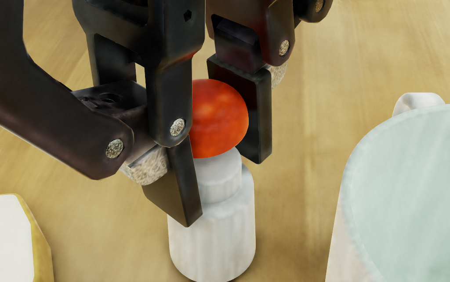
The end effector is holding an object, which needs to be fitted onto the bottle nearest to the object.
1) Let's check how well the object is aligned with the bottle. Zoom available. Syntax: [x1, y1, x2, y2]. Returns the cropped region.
[110, 50, 280, 220]
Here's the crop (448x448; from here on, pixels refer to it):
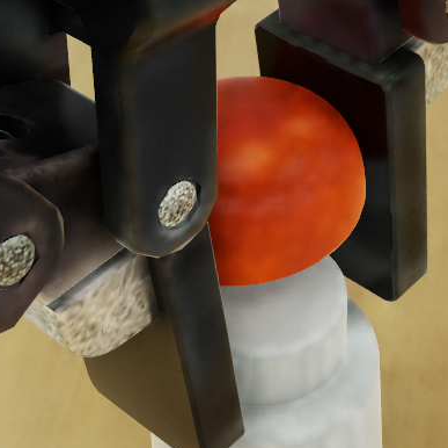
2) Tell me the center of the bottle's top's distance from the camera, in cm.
15.8 cm
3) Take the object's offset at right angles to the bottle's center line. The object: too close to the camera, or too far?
Too far
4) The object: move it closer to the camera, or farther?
Closer
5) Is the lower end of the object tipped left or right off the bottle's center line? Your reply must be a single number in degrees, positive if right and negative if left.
3
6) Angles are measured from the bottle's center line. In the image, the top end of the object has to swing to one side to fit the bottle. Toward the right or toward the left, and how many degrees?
Toward the right, 3°
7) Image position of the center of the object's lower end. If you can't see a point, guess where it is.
[243, 200]
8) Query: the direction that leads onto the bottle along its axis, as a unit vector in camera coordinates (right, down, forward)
[0.01, 0.72, 0.69]
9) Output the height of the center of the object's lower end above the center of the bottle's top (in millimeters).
11.8
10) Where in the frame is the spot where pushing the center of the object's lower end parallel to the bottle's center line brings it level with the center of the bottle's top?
[247, 268]
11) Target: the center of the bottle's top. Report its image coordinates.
[259, 288]
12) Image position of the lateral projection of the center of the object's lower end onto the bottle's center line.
[256, 219]
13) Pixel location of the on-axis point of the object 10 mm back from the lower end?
[234, 135]
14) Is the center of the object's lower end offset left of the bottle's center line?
Yes
